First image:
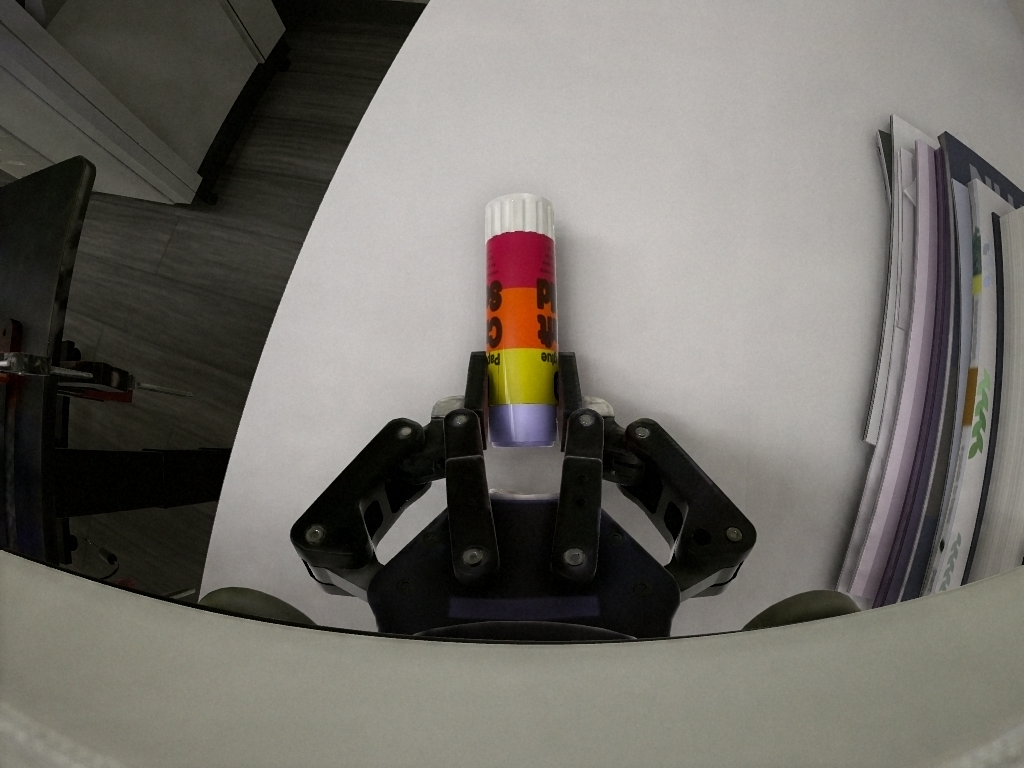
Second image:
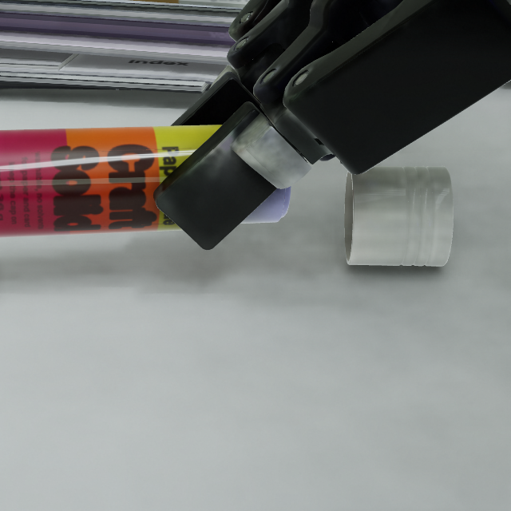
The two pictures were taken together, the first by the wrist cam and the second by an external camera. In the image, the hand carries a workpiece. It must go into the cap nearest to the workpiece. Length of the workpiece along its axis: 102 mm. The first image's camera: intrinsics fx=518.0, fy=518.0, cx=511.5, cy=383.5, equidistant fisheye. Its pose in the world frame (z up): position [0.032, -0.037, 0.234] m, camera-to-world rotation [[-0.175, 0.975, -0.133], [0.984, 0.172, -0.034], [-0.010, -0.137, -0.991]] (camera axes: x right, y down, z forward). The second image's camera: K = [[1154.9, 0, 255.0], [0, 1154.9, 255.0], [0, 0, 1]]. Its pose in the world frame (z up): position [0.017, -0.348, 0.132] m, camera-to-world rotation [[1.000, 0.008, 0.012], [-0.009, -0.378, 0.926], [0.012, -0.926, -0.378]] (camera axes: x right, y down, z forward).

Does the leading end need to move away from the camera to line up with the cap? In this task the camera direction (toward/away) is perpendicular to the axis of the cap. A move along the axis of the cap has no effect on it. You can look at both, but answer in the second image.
yes

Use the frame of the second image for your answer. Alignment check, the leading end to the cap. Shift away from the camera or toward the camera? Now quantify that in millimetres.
away, 8.3 mm

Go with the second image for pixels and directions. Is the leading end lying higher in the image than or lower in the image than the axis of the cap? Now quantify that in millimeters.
higher, 11.6 mm

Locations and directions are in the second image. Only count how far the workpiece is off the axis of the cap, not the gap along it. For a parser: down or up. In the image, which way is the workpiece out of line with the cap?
up

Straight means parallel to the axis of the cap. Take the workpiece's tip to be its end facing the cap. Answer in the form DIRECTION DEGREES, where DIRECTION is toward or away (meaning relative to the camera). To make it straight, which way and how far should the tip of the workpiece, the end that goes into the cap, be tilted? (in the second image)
toward 11

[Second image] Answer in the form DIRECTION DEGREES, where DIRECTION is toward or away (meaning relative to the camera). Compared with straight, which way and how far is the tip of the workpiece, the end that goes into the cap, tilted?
away 11

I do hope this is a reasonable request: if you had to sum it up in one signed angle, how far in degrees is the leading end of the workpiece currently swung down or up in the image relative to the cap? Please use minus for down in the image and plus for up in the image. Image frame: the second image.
+2°

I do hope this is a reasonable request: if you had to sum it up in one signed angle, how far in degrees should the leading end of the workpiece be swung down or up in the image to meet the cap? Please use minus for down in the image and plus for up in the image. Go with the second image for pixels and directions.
-2°
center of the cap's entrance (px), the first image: [523, 495]
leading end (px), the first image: [523, 446]
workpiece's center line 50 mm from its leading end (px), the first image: [521, 323]
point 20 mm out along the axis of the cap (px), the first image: [532, 448]
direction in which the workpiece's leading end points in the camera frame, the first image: [0.01, 0.99, -0.12]
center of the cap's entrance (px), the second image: [348, 215]
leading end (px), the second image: [282, 174]
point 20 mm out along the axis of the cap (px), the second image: [280, 214]
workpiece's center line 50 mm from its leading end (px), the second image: [106, 180]
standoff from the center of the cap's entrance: 19.8 mm
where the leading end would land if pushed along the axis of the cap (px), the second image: [351, 175]
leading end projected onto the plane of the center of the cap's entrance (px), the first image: [514, 496]
